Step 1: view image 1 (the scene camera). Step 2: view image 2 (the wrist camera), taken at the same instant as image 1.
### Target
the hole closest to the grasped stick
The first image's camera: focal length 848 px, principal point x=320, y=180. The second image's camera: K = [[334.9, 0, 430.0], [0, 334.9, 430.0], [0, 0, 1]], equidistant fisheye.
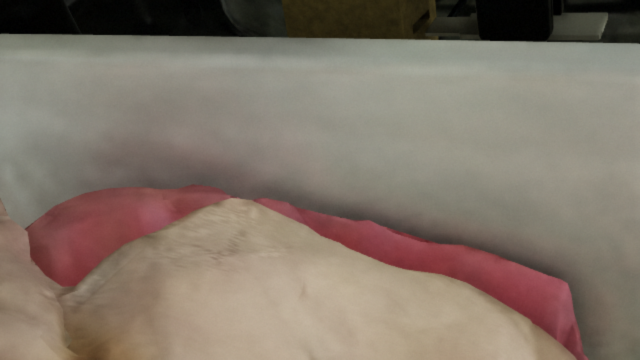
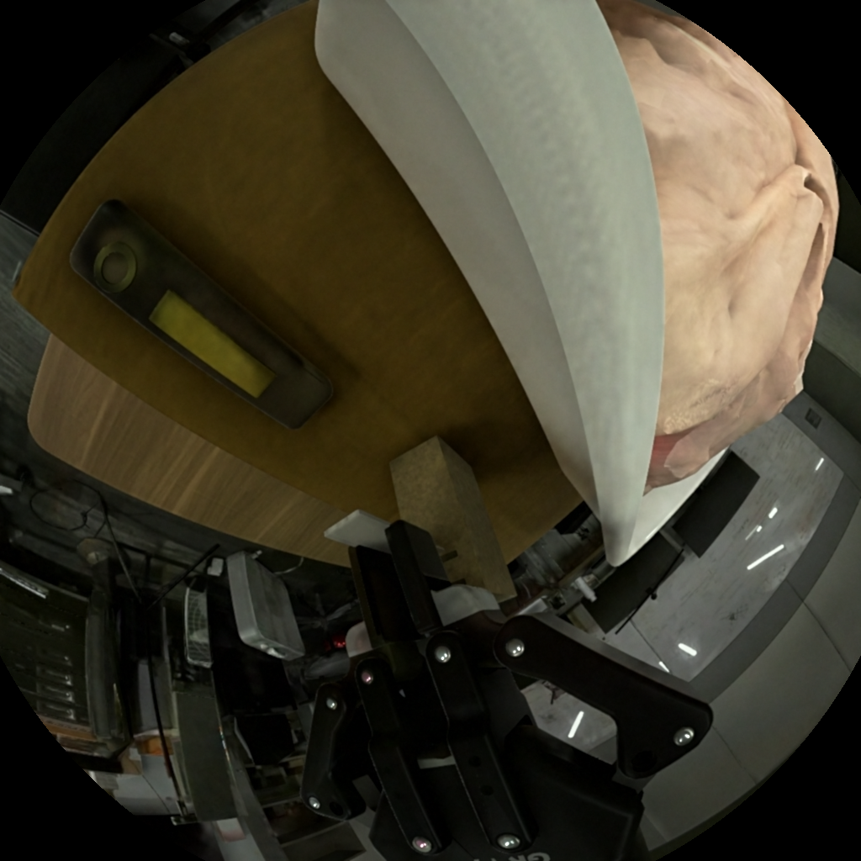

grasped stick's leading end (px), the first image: x=430, y=26
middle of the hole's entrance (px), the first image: x=421, y=21
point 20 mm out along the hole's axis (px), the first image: x=479, y=21
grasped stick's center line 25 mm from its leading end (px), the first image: x=504, y=26
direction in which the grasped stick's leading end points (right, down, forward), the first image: [-0.89, -0.08, 0.45]
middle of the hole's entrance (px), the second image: x=440, y=559
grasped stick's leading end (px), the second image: x=433, y=555
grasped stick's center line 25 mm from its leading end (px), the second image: x=399, y=544
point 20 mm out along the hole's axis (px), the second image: x=415, y=551
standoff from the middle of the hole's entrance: 2 mm
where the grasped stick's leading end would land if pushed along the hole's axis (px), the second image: x=435, y=556
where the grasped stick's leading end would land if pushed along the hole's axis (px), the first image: x=423, y=26
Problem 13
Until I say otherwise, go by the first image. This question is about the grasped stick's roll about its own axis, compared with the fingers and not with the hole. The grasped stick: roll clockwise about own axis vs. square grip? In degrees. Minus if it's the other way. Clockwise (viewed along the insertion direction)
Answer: -1
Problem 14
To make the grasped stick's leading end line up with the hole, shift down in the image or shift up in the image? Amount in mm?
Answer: 2 mm up
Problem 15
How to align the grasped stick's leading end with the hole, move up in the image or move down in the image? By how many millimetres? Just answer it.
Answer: 2 mm up
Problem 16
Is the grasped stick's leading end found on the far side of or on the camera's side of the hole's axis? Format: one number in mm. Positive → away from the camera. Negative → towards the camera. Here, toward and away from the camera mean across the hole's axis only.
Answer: 2
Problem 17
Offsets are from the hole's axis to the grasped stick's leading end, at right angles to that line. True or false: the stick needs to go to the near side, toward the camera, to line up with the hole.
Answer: True
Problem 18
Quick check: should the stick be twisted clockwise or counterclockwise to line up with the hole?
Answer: clockwise
